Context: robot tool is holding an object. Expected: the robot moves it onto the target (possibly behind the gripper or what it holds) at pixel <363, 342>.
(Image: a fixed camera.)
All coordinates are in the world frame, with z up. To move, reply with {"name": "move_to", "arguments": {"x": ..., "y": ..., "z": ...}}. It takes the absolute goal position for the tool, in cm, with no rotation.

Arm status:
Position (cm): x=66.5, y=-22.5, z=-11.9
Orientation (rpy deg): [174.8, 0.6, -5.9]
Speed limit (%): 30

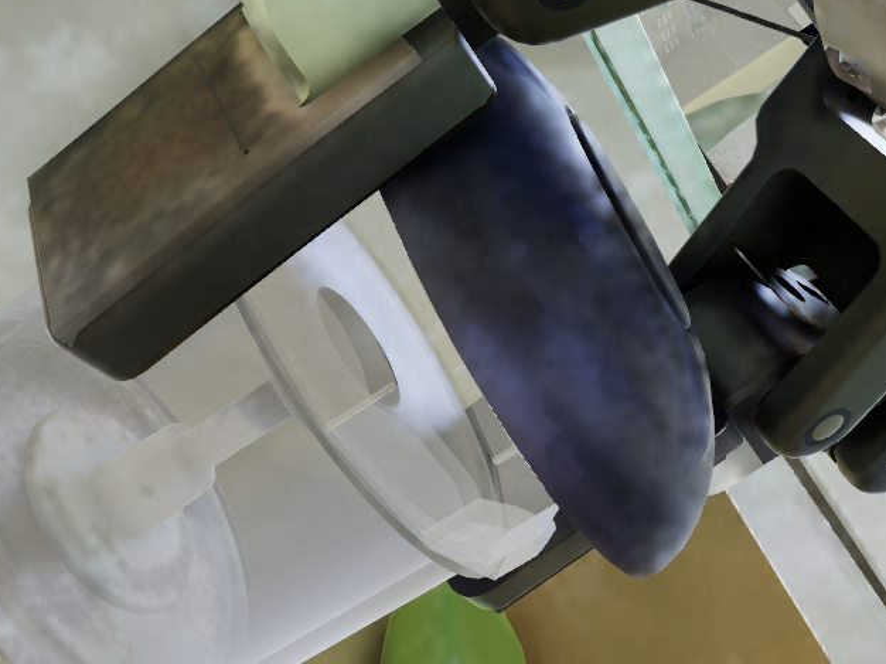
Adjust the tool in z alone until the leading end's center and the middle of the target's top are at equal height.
{"name": "move_to", "arguments": {"x": 66.5, "y": -22.5, "z": -13.4}}
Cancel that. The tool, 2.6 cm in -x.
{"name": "move_to", "arguments": {"x": 63.9, "y": -22.5, "z": -11.9}}
